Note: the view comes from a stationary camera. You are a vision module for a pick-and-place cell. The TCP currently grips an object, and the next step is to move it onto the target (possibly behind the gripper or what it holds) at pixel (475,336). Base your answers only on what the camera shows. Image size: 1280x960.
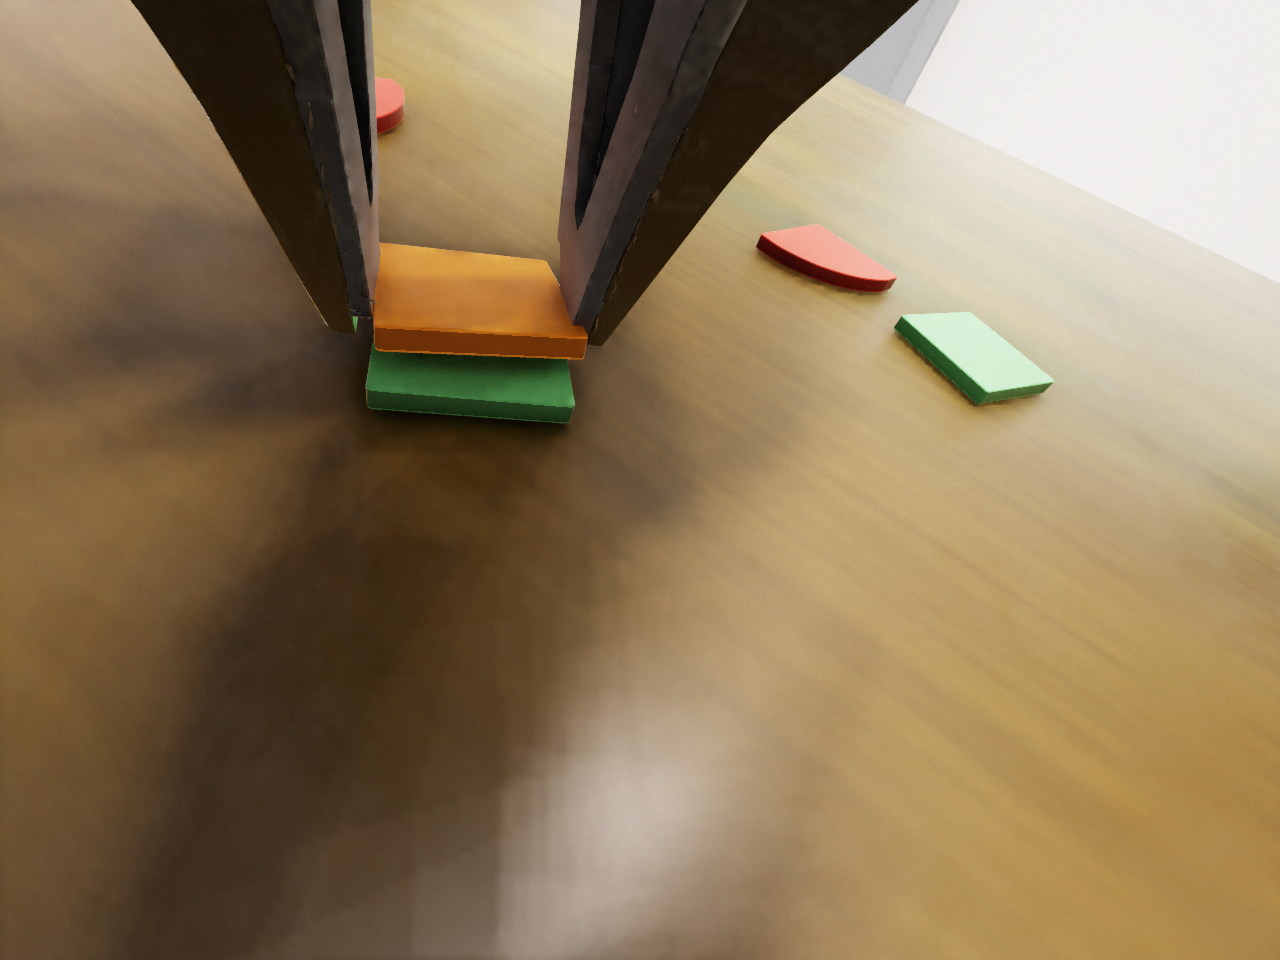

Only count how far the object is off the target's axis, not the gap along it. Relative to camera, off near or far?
Far
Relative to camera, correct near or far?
Near
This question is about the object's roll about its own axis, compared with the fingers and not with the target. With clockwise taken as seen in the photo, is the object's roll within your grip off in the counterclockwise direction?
Yes
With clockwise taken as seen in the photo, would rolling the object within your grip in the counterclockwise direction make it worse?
Yes
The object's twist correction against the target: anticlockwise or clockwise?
The twist correction is clockwise.
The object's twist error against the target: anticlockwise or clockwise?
The twist error is anticlockwise.
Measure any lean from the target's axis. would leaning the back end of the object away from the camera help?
no
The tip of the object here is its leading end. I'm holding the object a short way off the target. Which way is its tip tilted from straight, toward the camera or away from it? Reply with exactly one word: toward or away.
toward
